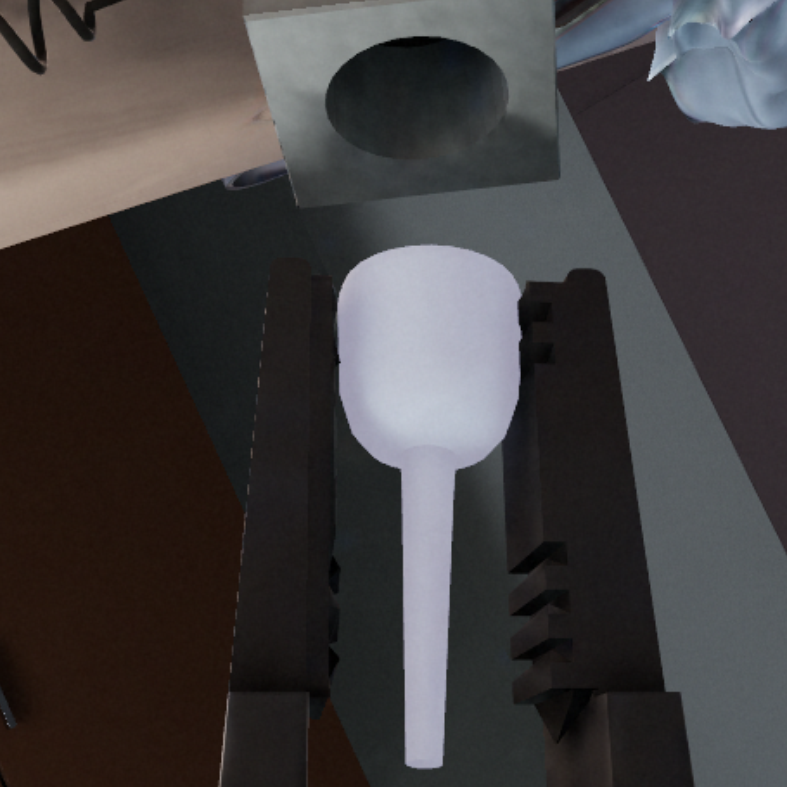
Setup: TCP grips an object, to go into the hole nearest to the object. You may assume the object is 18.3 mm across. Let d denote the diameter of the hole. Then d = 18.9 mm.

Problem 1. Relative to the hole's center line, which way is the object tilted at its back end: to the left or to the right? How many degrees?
4 degrees left
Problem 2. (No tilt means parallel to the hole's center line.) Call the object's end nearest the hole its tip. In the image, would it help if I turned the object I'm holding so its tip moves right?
No
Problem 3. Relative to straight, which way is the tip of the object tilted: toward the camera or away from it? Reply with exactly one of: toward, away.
toward
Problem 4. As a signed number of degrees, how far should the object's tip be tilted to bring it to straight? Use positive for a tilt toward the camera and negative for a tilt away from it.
-2°
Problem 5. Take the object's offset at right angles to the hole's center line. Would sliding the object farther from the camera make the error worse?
Yes
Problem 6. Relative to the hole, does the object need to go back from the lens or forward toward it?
Forward toward the lens, 8.2 mm.
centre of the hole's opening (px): (417, 101)
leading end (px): (430, 293)
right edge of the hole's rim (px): (509, 93)
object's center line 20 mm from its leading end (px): (428, 479)
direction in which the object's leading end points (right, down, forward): [0.02, -0.82, 0.57]
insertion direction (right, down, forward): [-0.05, -0.80, 0.60]
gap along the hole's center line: 18.4 mm
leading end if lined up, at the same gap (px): (428, 245)
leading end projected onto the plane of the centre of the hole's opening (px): (419, 152)
